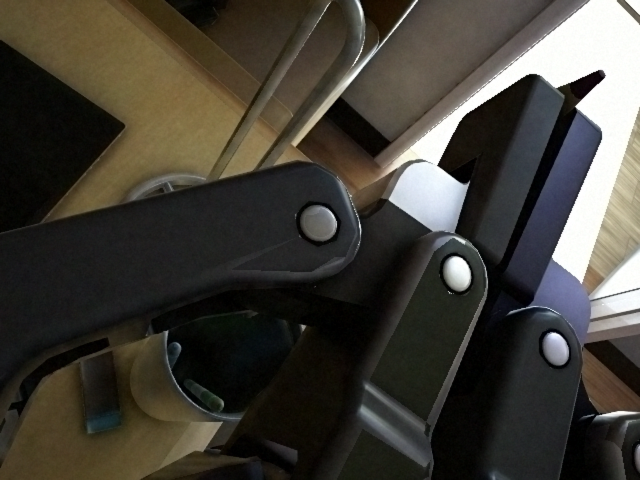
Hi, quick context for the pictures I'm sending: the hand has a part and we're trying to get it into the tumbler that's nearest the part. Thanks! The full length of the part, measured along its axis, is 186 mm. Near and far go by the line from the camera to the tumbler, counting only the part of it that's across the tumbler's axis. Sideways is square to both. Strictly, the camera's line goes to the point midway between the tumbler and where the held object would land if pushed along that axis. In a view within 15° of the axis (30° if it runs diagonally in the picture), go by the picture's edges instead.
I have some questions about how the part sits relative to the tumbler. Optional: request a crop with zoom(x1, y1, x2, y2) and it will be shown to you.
zoom(70, 190, 340, 460)
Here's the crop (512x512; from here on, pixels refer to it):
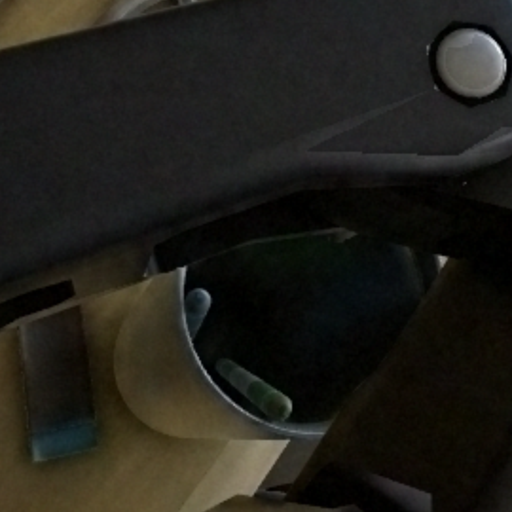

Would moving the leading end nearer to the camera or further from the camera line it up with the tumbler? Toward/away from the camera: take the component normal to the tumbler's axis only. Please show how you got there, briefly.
Leading end at (335, 230), tumbler at (320, 291)
Gap along the axis ≈ 45.0 mm
Pushed straight in, it lands at (287, 263)
Its miss has a component of 15.1 px nearer to the camera
Scale that way ≈ 3.45 px/mm
Offset = 15.1 / 3.45 = 4.4 mm
So: Further

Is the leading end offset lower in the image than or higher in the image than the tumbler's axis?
Higher

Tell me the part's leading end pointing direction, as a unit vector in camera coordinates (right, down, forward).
[-0.42, 0.32, 0.85]

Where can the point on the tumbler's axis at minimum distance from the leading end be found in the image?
(373, 263)
